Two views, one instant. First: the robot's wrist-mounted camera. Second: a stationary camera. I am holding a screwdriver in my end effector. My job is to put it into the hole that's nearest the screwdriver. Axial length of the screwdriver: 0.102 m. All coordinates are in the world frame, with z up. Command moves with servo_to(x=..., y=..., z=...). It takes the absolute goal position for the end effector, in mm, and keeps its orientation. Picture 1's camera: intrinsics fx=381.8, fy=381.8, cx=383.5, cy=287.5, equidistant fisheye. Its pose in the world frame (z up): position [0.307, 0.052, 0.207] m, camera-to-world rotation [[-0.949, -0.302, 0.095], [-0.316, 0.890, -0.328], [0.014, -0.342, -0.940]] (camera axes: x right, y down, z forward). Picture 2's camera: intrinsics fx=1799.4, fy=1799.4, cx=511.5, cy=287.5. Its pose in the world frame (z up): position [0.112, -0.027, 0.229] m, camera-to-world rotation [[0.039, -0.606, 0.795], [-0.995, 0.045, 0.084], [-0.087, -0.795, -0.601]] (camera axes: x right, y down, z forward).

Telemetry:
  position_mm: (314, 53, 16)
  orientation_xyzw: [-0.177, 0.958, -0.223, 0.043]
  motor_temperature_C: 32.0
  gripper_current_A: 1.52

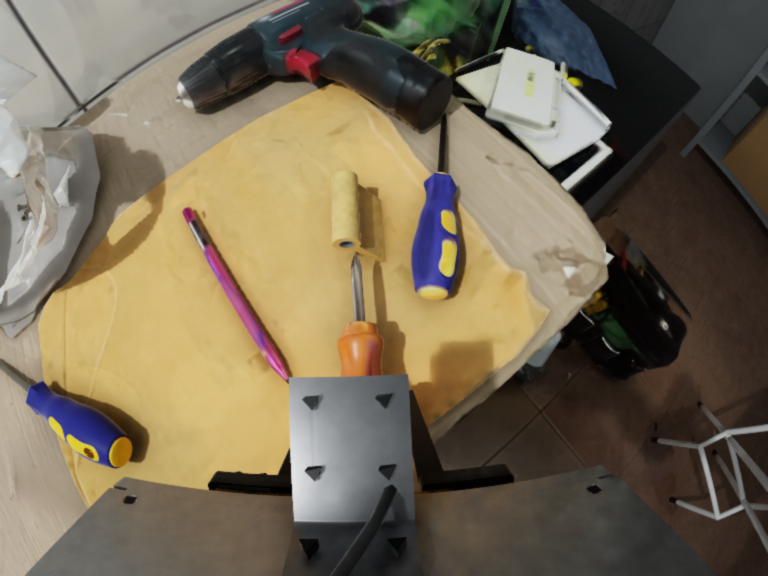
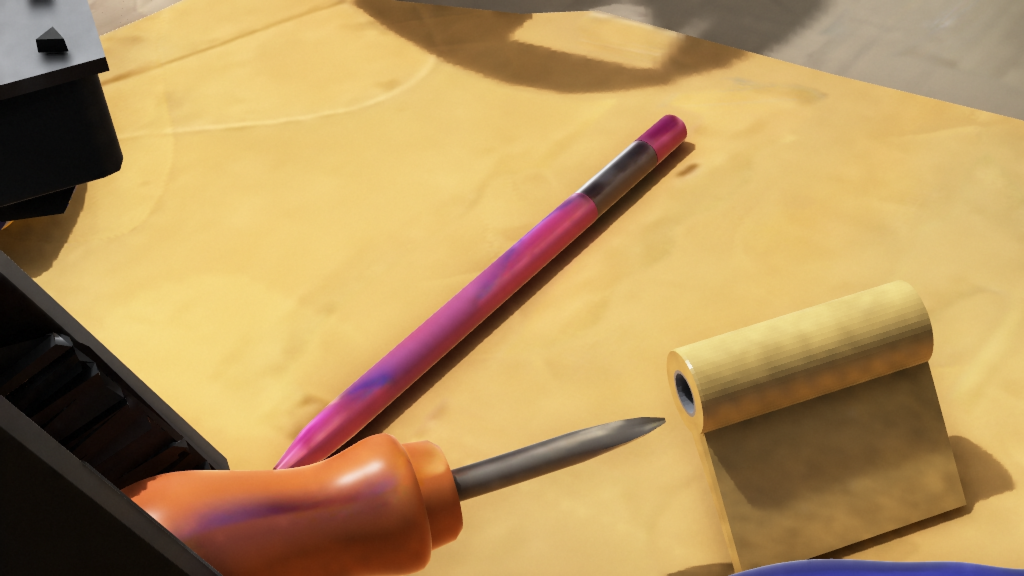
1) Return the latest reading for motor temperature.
32.0 C
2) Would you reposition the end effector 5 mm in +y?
servo_to(x=314, y=58, z=16)
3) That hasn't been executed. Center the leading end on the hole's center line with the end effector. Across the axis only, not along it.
servo_to(x=318, y=55, z=16)
